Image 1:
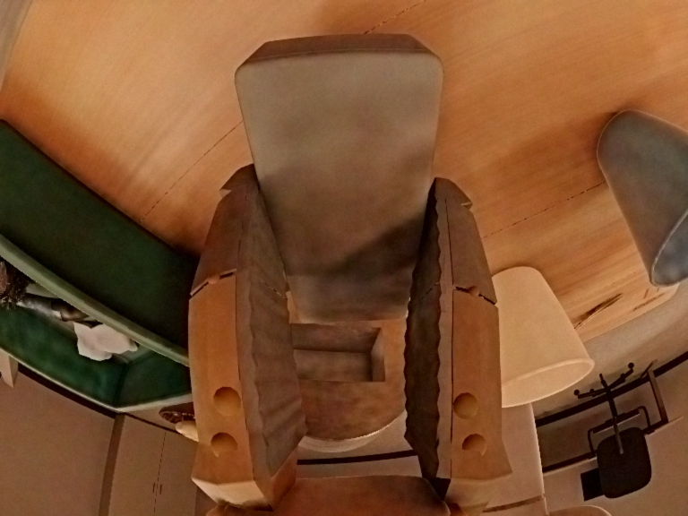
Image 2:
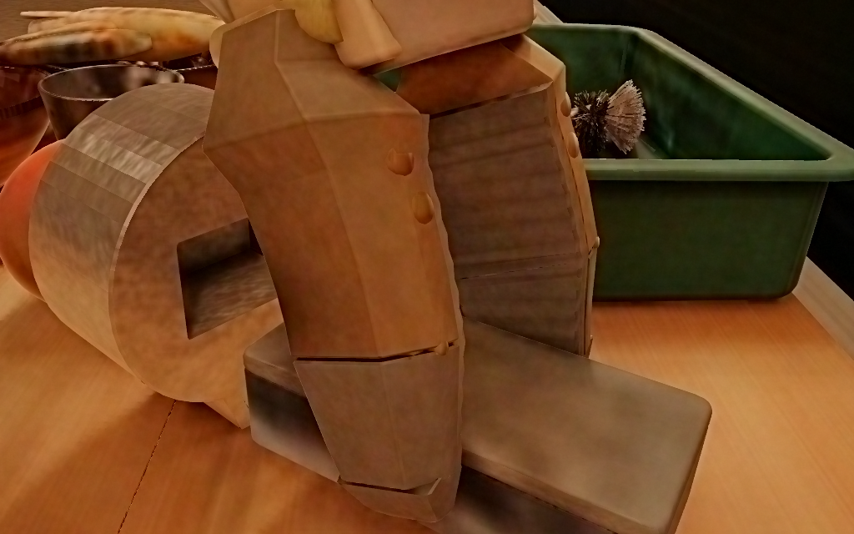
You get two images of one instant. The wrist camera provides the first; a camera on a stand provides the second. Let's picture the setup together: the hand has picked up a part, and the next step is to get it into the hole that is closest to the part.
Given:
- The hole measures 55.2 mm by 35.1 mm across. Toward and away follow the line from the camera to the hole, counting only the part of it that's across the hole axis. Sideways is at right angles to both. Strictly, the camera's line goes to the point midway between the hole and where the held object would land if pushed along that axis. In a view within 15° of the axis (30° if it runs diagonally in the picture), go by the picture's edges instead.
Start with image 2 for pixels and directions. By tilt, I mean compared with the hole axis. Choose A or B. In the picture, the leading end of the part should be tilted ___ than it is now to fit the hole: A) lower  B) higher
B

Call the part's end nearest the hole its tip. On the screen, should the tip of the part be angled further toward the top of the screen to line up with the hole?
Yes

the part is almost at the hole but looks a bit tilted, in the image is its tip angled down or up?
its tip is angled down.

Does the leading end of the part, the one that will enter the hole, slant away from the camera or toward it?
toward

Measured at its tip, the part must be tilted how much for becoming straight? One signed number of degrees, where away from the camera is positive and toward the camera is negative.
+5.8°

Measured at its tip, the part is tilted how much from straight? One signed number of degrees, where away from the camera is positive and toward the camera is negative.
-5.8°

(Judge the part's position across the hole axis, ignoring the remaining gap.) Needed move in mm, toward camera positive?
10.0 mm

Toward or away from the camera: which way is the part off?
Away from the camera

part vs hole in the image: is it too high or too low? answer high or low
low

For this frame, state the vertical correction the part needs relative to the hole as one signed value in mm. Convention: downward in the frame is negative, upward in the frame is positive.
+18.3 mm

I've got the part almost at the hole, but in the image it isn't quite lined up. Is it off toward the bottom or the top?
bottom
